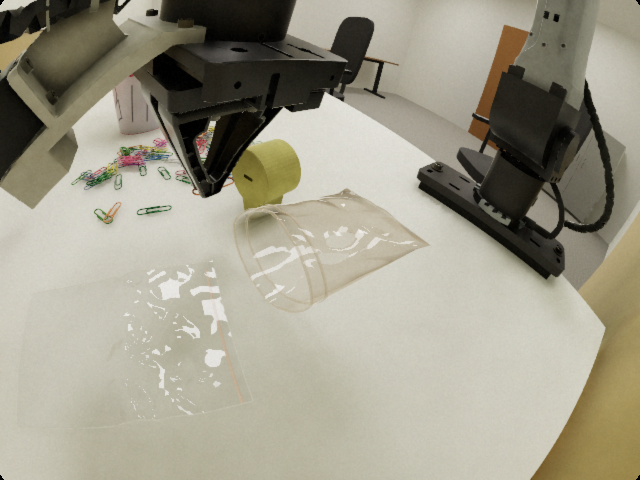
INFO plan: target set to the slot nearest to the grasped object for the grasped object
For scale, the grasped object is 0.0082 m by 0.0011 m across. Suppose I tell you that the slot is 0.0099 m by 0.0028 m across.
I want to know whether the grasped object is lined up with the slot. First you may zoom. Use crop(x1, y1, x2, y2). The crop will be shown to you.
crop(180, 120, 280, 220)
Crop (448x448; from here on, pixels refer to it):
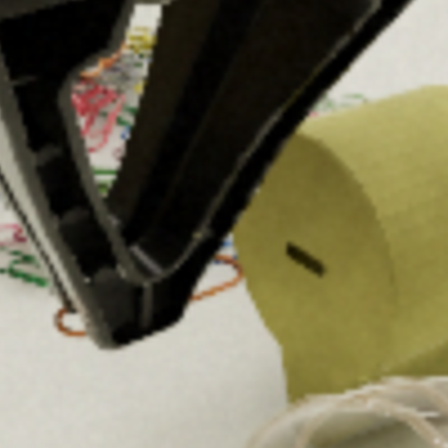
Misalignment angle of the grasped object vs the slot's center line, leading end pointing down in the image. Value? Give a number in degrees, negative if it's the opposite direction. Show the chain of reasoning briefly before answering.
Leading end at (238, 263)
30 mm back along its center line: (67, 327)
If it were straight, that would be at (68, 333)
The difference has a component of 5.4 px up in the image
At about 7.05 px/mm, that's 5.4 / 7.05 = 0.8 mm
Its back end leans asin(0.8 / 30) = 2° that way, so its leading end points down in the image
=> 2
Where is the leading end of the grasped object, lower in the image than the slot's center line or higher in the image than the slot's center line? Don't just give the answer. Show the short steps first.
Leading end at (238, 263), slot at (305, 259)
Gap along the axis ≈ 11.0 mm
Pushed straight in, it lands at (295, 241)
Its miss has a component of 20.4 px up in the image
Scale that way ≈ 6.29 px/mm
Offset = 20.4 / 6.29 = 3.2 mm
=> higher
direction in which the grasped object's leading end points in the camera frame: [0.63, -0.41, 0.66]
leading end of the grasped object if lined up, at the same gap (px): (248, 282)
